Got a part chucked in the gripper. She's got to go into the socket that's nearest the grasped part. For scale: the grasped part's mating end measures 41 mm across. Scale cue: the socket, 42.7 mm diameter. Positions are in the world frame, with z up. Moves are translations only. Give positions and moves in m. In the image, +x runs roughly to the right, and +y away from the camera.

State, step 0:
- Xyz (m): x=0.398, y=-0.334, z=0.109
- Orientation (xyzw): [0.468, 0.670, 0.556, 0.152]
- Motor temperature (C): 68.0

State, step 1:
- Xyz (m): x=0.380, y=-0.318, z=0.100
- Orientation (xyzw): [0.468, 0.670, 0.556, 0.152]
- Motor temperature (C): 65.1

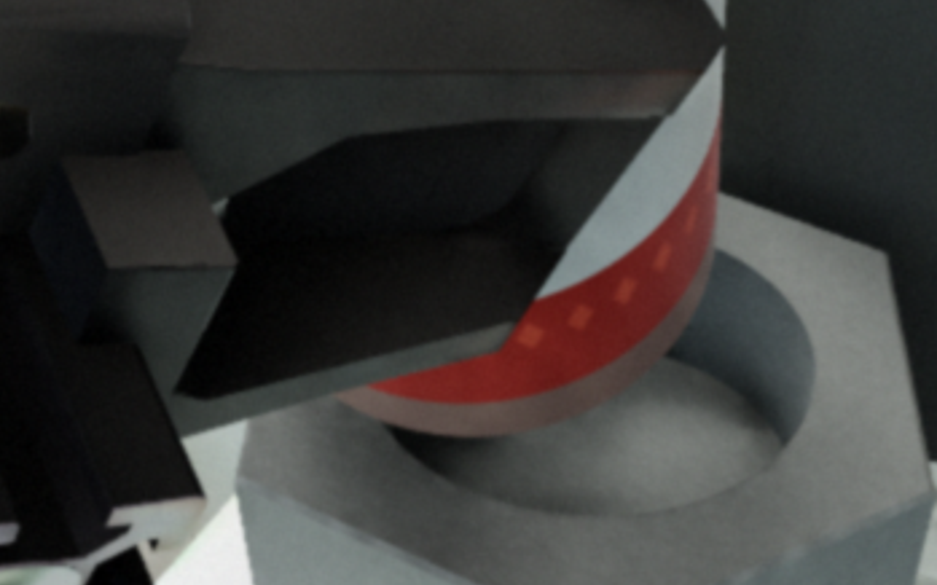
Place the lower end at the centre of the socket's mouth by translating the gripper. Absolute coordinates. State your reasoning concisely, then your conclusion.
Now at x=0.380, y=-0.318, z=0.100
Move by x=0.010, y=0.001, z=-0.014
x: 0.380 + 0.010 = 0.390
y: -0.318 + 0.001 = -0.317
z: 0.100 - 0.014 = 0.086
Answer: x=0.390, y=-0.317, z=0.086
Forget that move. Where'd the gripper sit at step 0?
x=0.398, y=-0.334, z=0.109
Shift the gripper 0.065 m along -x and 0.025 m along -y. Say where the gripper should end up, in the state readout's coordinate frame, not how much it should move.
x=0.315, y=-0.343, z=0.100
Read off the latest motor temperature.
65.1 C
